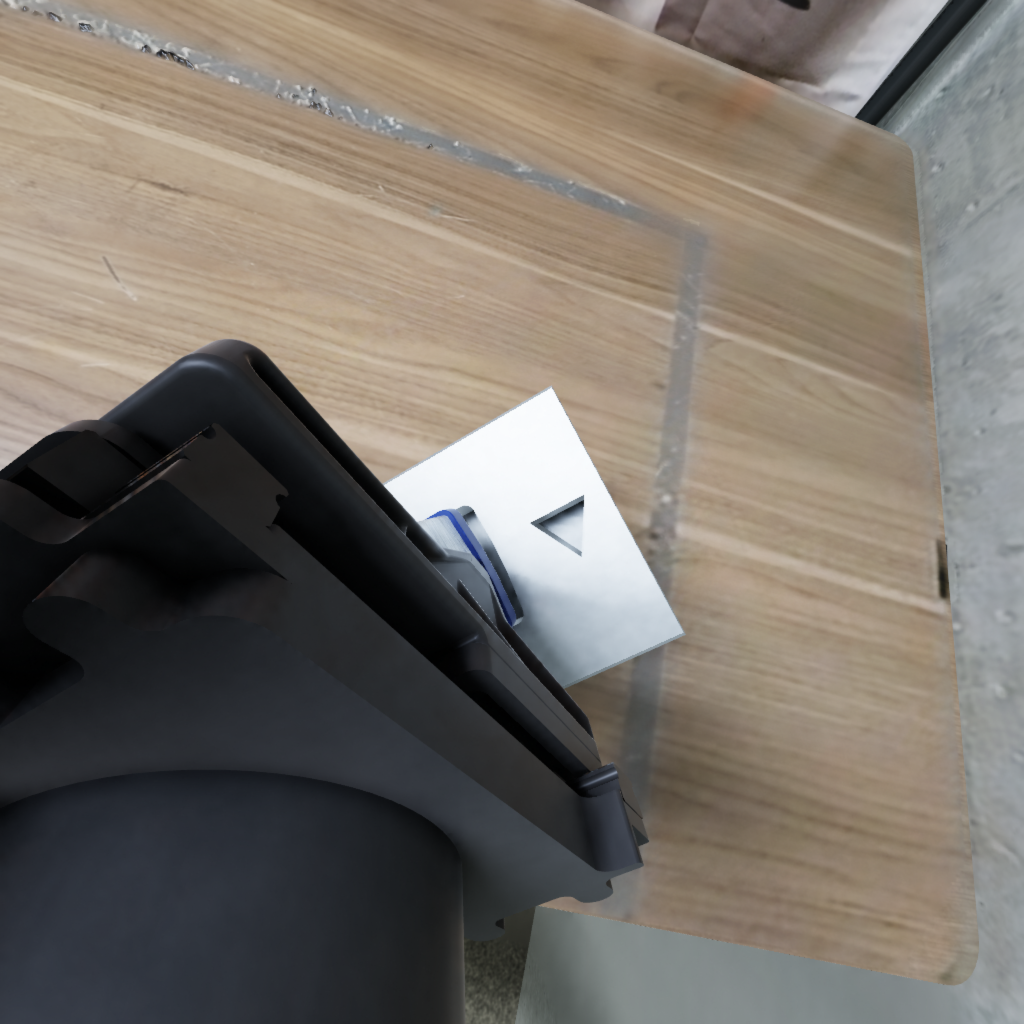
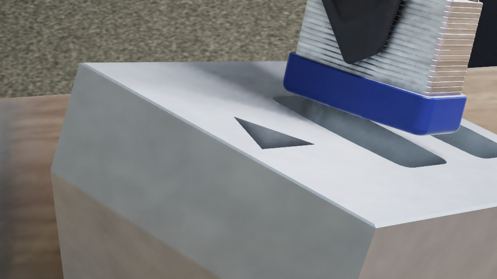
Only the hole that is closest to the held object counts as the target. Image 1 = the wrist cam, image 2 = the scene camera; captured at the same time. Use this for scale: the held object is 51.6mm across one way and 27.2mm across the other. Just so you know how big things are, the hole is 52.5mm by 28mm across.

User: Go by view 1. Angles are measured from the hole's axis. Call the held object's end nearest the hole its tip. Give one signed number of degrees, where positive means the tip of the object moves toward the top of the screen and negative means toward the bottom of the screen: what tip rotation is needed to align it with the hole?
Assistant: -7
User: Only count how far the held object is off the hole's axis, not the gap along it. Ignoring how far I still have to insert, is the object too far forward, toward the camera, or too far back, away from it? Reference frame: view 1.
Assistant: It's too far back.
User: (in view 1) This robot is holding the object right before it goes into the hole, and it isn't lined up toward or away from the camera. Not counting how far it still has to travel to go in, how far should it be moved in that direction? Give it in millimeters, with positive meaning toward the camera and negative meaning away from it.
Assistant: +1.7 mm
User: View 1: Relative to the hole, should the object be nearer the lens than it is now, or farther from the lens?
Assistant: Nearer
